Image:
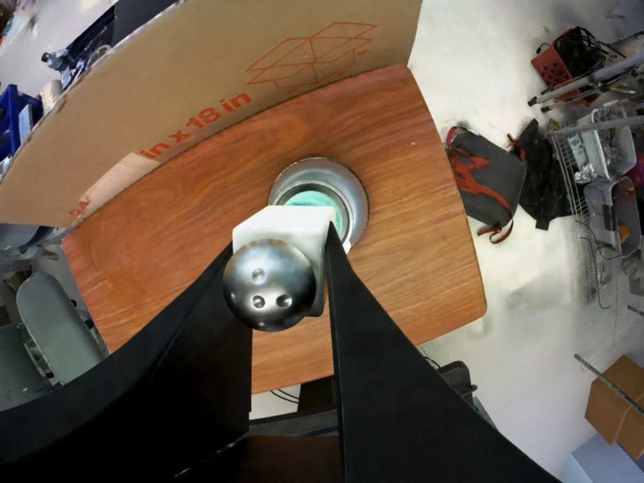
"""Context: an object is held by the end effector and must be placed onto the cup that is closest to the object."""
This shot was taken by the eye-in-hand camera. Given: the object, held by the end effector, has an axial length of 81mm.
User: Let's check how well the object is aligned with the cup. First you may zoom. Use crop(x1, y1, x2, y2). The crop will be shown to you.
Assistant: crop(260, 190, 410, 340)
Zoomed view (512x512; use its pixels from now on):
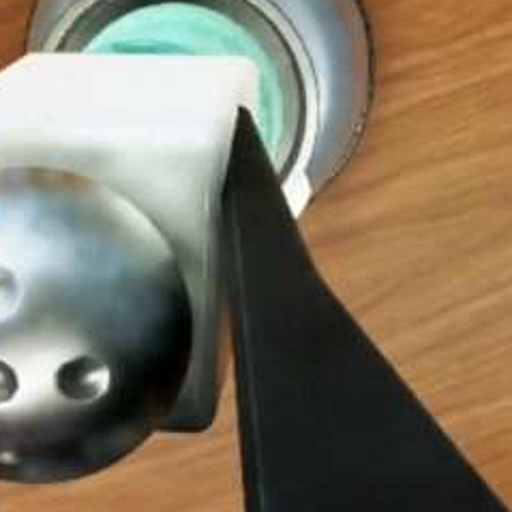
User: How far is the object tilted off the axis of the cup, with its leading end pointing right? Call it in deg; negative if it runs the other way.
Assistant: +1
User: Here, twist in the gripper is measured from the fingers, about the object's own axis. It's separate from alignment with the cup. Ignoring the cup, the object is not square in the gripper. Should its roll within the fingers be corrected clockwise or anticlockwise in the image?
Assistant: Anticlockwise
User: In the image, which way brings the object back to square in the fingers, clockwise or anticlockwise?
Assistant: anticlockwise
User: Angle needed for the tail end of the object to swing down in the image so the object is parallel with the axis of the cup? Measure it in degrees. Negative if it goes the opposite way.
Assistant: -1
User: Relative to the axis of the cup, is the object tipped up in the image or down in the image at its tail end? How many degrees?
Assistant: 1° down
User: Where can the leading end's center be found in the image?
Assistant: (139, 169)
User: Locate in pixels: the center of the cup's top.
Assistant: (140, 163)
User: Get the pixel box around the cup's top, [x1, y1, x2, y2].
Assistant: [21, 42, 261, 280]
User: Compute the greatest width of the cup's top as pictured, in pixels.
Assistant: 243
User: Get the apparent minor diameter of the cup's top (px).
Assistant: 236
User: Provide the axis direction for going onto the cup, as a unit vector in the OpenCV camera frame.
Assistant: [0.04, -0.18, 0.98]
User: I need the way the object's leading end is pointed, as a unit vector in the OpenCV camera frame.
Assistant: [0.05, -0.19, 0.98]
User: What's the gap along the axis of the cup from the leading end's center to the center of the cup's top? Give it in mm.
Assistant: Unclear from nearly end-on: about 0 to 7 mm. A look from the side would settle it.
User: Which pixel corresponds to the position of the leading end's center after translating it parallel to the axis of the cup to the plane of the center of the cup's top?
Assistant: (142, 164)
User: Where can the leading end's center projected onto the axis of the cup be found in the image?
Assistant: (136, 168)
